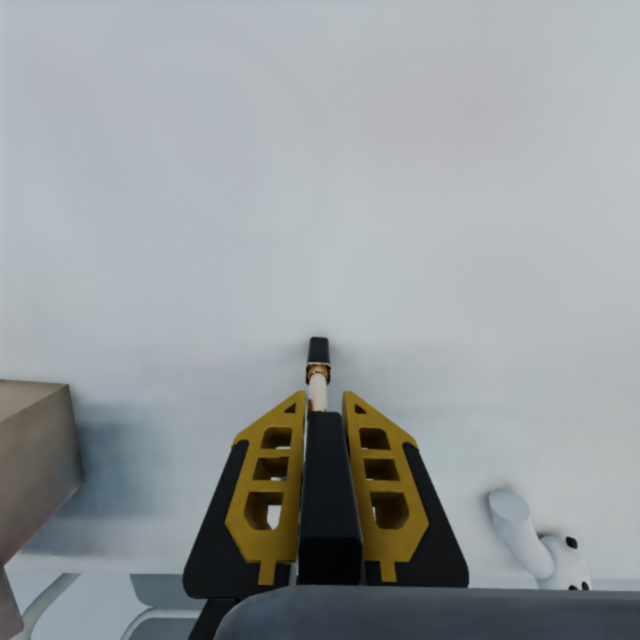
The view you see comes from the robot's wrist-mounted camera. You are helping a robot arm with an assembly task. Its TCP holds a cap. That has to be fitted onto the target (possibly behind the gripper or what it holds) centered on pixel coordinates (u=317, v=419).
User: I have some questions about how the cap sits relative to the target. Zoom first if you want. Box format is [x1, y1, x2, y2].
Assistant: [250, 370, 380, 500]
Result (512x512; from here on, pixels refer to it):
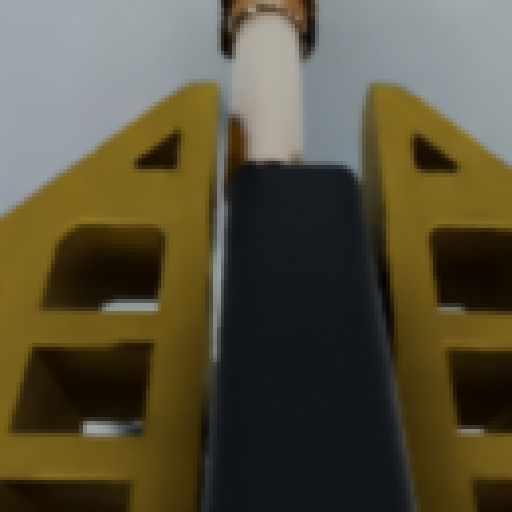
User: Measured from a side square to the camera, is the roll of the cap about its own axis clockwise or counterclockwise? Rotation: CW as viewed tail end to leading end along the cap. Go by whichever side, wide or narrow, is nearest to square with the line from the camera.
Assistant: Clockwise
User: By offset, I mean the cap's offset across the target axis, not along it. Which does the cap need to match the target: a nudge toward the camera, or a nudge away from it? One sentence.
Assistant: It needs a nudge toward the camera.
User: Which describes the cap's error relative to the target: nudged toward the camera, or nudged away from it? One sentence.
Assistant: It's nudged away from the camera.
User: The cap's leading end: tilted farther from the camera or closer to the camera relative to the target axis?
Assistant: Farther
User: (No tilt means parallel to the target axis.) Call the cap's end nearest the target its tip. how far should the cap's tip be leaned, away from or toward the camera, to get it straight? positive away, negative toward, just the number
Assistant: -8°
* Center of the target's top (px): (264, 194)
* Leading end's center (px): (293, 225)
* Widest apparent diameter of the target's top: 83 px
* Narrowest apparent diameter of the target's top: 69 px
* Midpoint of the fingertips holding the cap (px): (292, 92)
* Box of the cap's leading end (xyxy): [226, 162, 362, 287]
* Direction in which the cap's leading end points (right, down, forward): [-0.01, -0.15, 0.99]
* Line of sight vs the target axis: 39°
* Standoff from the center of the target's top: 1.2 mm
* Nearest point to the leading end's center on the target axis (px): (264, 201)
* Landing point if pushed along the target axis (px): (293, 218)
